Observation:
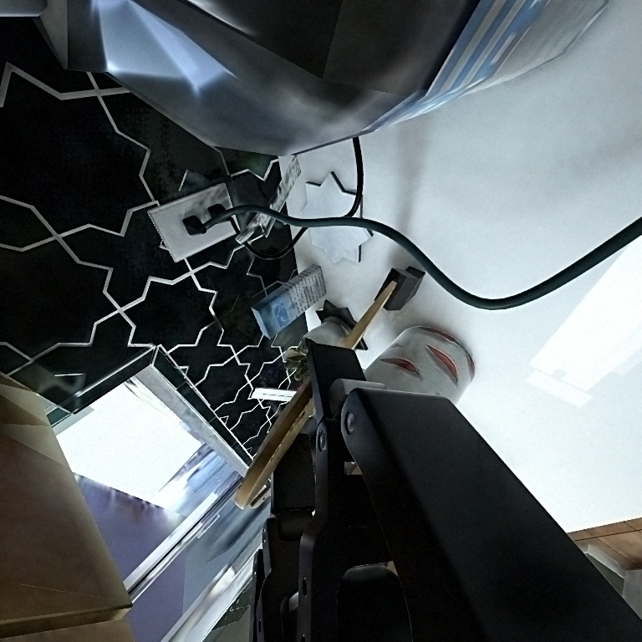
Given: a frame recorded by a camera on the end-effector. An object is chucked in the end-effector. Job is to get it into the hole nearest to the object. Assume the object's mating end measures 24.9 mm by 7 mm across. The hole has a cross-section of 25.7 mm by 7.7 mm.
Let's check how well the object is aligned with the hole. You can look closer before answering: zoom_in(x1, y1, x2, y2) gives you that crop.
zoom_in(340, 240, 440, 340)
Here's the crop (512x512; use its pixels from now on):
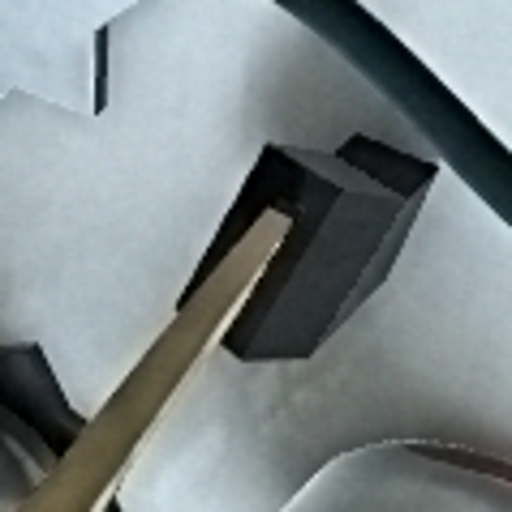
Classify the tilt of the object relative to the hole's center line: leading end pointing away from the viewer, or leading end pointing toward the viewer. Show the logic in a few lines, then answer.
Leading end at [259, 251]
50 mm back along its center line: [221, 304]
If it were straight, that would be at [142, 242]
The difference has a component of 71.0 px toward the viewer
At about 3.68 px/mm, that's 71.0 / 3.68 = 19.3 mm
Its rear end leans asin(19.3 / 50) = 23° that way, so its leading end points away from the viewer
Answer: away
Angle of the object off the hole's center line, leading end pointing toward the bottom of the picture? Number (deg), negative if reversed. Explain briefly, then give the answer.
Leading end at [259, 251]
50 mm back along its center line: [221, 304]
If it were straight, that would be at [142, 242]
The difference has a component of 54.7 px toward the bottom of the picture
At about 4.39 px/mm, that's 54.7 / 4.39 = 12.5 mm
Its rear end leans asin(12.5 / 50) = 14° that way, so its leading end points toward the top of the picture
Answer: -14
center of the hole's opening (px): [265, 247]
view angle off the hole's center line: 31°
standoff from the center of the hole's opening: 4.2 mm
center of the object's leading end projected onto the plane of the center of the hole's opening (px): [268, 252]
